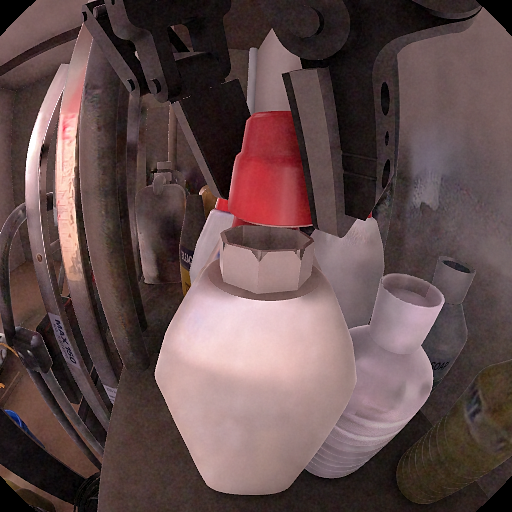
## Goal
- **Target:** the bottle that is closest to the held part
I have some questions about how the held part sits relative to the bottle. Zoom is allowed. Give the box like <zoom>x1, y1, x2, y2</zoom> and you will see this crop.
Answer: <zoom>130, 90, 380, 340</zoom>
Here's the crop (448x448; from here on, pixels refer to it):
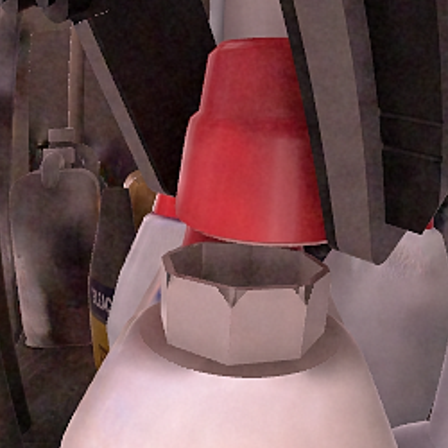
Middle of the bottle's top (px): (244, 260)
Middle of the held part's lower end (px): (277, 207)
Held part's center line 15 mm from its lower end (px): (277, 121)
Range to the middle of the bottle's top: 6.8 cm
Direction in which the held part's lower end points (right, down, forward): [0.04, 0.86, 0.51]
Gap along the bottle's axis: 8.2 mm
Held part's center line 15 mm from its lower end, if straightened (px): (282, 120)
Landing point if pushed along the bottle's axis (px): (274, 253)
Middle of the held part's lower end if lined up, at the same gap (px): (247, 211)
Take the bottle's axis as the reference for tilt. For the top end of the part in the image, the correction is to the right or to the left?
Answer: right
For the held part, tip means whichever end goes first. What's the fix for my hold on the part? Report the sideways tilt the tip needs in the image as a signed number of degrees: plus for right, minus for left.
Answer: -4°
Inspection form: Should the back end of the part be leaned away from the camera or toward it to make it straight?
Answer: The back end should be leaned 10° away from the camera.
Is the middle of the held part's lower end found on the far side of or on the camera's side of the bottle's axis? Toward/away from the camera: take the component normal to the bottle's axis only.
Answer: Far side
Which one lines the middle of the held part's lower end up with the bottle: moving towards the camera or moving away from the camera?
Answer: Towards
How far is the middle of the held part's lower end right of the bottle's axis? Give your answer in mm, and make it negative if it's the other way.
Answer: +5.0
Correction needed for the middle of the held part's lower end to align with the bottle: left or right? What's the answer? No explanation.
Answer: Left
